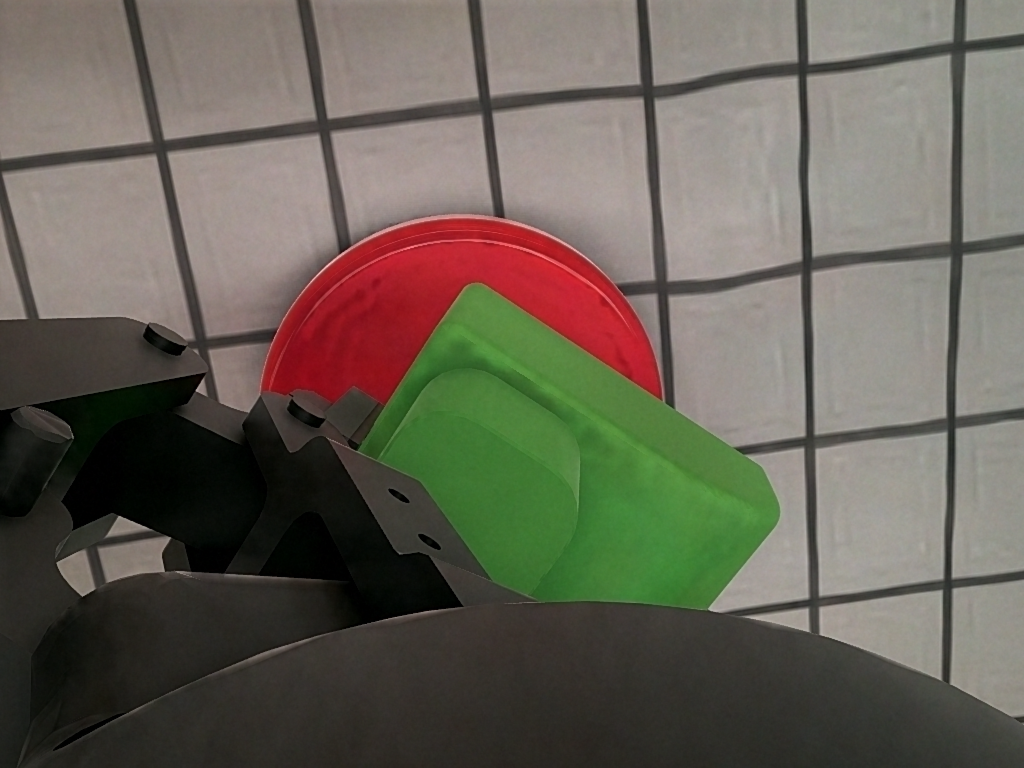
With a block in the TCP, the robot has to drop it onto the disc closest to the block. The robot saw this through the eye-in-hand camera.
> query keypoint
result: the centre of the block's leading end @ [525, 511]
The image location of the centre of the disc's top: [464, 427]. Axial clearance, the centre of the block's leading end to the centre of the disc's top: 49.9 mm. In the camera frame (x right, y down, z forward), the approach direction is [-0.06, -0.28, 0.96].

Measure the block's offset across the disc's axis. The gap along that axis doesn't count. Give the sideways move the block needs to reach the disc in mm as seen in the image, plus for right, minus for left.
-10.6 mm
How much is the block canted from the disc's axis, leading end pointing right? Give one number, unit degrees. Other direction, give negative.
8
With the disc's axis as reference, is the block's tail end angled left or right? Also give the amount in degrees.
8° left
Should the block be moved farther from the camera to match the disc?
No
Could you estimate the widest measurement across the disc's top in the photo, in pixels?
396
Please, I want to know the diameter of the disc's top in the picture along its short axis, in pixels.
373
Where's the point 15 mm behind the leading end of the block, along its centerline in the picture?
[519, 546]
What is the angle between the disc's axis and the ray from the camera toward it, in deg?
19
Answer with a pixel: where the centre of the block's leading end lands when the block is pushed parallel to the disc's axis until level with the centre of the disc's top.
[508, 427]
